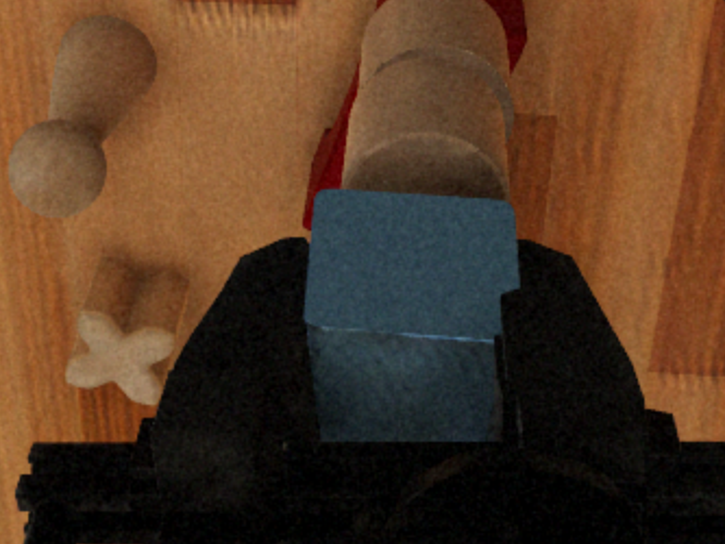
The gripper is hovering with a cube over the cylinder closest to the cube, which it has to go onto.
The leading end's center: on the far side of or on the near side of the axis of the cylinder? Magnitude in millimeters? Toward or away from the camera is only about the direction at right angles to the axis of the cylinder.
0.0 mm
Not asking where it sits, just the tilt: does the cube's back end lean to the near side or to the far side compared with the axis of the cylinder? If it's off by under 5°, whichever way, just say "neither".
Far side
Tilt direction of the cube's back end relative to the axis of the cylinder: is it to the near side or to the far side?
Far side
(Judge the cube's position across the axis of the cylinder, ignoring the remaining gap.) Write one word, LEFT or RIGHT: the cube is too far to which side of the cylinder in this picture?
LEFT
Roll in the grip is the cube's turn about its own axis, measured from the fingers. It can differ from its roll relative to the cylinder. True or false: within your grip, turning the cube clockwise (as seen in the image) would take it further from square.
True
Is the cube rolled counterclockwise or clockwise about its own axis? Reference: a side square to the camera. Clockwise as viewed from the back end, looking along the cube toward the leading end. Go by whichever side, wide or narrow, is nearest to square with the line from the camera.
Clockwise
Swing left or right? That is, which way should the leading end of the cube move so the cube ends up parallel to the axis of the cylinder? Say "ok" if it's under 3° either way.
ok
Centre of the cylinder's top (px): (424, 208)
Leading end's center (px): (405, 260)
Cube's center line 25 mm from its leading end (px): (404, 381)
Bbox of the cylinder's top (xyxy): [340, 135, 509, 278]
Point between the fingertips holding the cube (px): (407, 301)
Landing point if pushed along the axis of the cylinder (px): (407, 208)
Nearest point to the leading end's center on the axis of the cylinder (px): (423, 260)
